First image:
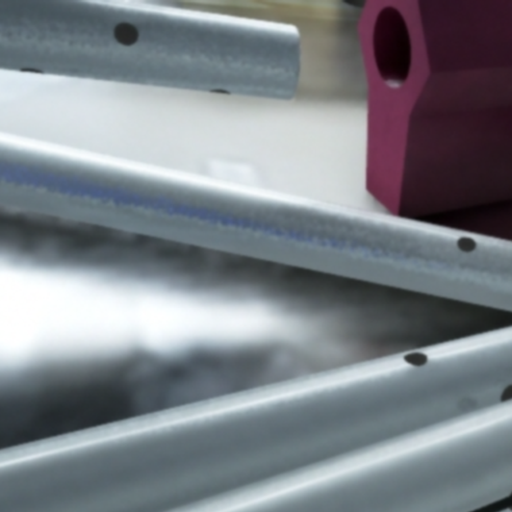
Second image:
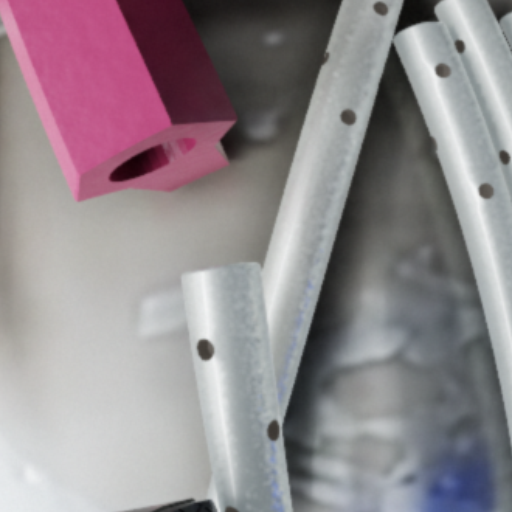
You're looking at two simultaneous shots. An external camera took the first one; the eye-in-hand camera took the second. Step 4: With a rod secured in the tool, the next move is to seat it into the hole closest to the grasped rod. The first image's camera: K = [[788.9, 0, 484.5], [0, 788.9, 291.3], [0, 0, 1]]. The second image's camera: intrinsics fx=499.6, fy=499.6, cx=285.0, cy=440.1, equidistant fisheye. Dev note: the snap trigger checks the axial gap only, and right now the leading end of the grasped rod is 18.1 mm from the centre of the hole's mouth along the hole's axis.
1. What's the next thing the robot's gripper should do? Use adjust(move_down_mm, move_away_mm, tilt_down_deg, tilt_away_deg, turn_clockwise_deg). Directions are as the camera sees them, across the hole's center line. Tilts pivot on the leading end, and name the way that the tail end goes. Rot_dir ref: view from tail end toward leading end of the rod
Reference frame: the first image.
adjust(-1.5, 2.0, 11, -12, 0)
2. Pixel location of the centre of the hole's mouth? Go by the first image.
[391, 47]
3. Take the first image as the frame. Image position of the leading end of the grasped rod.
[294, 63]
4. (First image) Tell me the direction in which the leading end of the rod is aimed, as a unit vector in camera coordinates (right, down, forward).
[0.92, 0.01, 0.40]
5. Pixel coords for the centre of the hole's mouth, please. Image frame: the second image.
[152, 160]
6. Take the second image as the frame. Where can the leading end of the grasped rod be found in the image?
[220, 267]
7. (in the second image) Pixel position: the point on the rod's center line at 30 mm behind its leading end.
[249, 469]
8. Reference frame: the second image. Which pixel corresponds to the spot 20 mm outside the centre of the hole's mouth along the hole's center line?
[209, 286]
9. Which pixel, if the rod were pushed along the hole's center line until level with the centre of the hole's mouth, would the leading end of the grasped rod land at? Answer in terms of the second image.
[169, 153]
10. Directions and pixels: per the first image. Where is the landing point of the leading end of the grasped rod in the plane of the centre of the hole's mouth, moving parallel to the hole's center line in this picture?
[398, 57]
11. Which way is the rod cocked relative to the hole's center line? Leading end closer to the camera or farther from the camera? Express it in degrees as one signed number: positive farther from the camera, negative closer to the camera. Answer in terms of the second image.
+3
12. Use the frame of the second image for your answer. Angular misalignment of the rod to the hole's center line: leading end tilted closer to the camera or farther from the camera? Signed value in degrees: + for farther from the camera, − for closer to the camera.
+3
